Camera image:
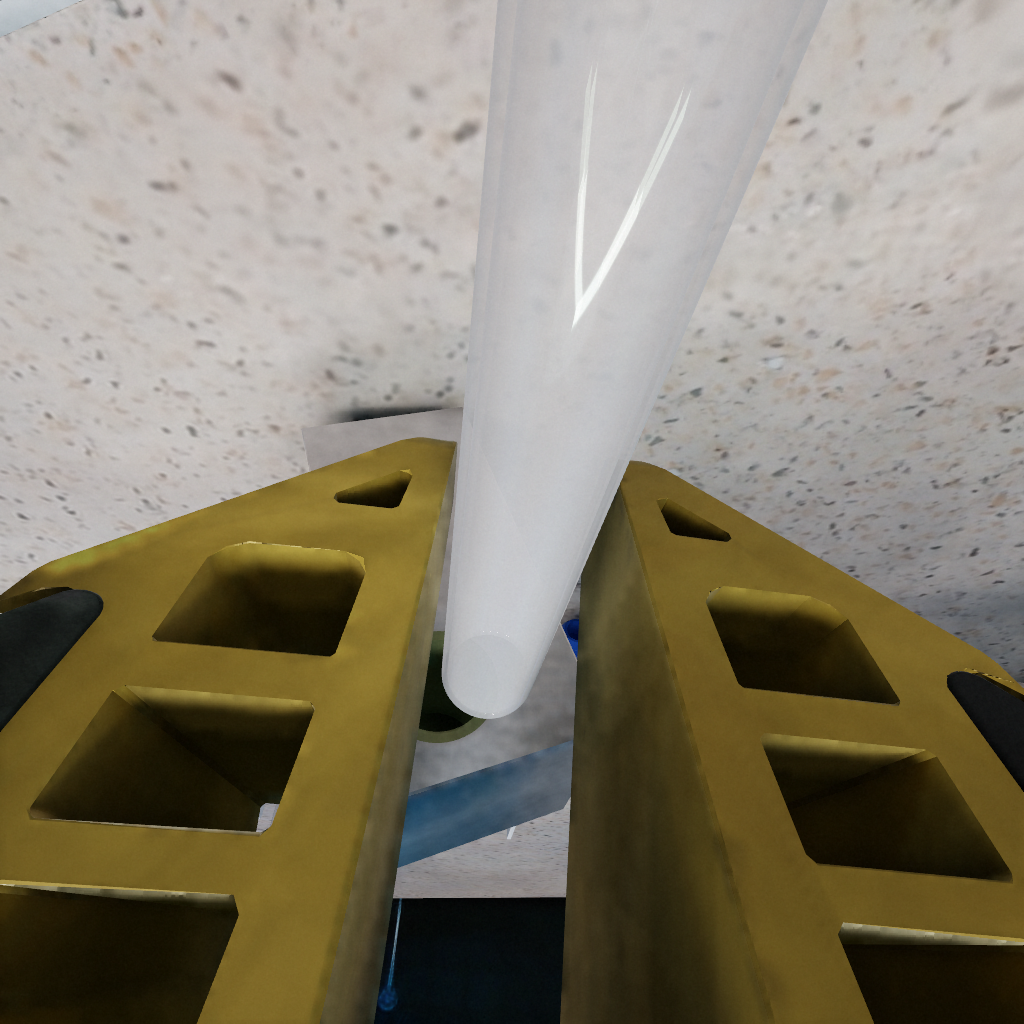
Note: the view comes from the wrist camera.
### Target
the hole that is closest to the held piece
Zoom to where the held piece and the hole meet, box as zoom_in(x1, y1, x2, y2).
zoom_in(280, 450, 740, 910)
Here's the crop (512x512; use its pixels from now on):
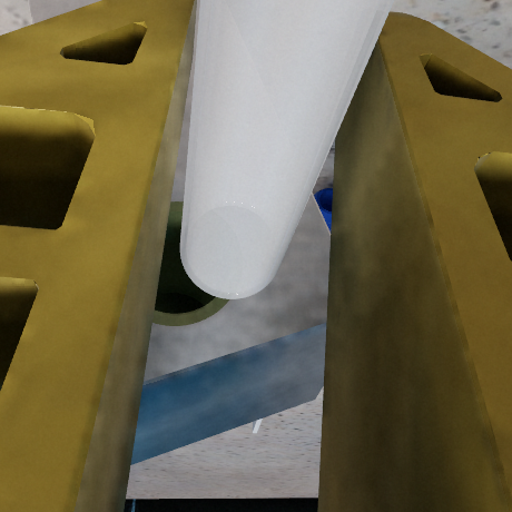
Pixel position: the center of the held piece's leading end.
[231, 248]
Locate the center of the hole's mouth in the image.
[176, 259]
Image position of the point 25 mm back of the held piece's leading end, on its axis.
[251, 167]
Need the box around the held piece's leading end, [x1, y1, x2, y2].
[179, 201, 281, 300]
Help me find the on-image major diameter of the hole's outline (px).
110
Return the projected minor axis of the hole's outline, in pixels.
101
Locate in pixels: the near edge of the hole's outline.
[168, 313]
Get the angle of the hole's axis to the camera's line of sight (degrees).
26
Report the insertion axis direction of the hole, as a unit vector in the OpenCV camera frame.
[-0.12, 0.65, 0.75]
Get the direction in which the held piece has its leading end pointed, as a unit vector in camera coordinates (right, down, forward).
[-0.12, 0.57, 0.81]
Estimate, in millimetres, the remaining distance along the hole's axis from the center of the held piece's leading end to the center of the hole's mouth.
14.3 mm
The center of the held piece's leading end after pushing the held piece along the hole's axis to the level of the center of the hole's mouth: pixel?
[223, 290]
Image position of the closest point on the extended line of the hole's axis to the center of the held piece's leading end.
[179, 215]
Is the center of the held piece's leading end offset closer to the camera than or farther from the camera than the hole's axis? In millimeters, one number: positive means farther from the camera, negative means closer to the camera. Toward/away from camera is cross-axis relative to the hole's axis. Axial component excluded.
-4.2
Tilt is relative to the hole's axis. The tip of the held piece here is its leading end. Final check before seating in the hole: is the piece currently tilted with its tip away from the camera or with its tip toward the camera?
It is tilted with its tip 6° away from the camera.
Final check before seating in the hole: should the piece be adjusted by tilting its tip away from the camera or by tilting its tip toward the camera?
It should be adjusted by tilting its tip 6° toward the camera.
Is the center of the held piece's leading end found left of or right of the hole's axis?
right
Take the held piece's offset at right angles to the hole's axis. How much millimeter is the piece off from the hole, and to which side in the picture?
7.9 mm to the right
